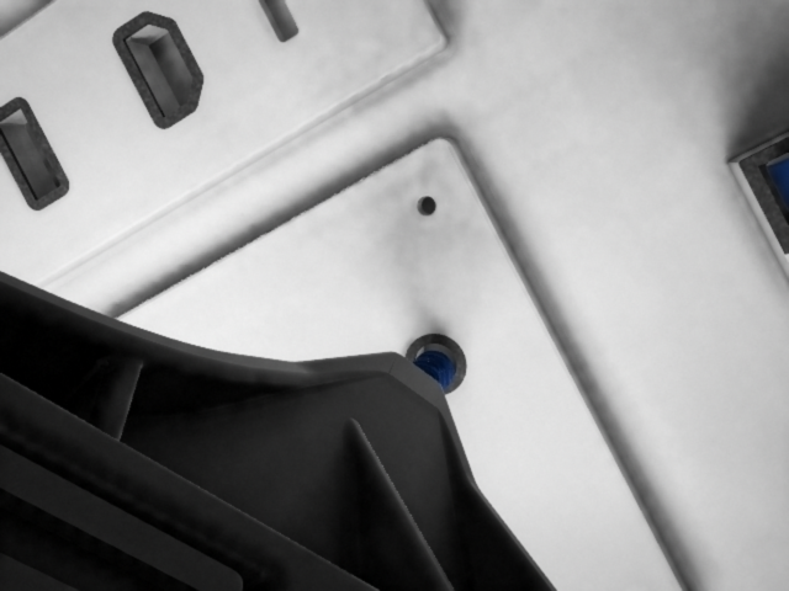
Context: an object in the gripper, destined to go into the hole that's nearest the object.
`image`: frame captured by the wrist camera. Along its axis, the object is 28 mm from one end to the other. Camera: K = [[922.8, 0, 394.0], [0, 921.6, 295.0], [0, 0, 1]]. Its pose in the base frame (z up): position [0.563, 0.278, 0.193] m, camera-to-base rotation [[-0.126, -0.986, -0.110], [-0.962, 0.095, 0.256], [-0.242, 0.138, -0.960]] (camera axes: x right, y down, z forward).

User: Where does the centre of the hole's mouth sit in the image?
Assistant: [435, 365]

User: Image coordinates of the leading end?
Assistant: [434, 369]

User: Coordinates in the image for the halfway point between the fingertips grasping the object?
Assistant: [381, 394]

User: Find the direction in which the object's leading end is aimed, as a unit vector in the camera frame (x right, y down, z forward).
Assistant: [0.32, -0.25, 0.92]

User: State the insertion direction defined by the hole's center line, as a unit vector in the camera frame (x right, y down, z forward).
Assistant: [0.24, -0.14, 0.96]

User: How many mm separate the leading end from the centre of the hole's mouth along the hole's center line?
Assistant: 3 mm

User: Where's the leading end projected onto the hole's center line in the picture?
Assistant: [432, 368]

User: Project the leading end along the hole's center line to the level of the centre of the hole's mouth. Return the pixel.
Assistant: [437, 366]

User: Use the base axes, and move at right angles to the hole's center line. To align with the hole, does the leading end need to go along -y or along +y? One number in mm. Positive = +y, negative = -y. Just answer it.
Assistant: 0

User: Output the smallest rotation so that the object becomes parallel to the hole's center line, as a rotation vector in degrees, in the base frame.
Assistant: [5, 6, 0]

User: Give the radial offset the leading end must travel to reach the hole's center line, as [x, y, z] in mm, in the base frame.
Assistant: [0.3, 0.4, 0.0]

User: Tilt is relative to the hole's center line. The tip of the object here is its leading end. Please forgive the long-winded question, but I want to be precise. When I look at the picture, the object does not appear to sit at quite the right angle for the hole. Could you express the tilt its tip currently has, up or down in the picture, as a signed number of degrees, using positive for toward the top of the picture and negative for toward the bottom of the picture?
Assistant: +7°

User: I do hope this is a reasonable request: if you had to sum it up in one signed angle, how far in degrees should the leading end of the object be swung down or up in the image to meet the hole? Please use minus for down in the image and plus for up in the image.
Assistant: -7°

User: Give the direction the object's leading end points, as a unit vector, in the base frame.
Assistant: [0.10, -0.09, -0.99]

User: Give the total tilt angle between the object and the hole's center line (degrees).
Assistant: 8°
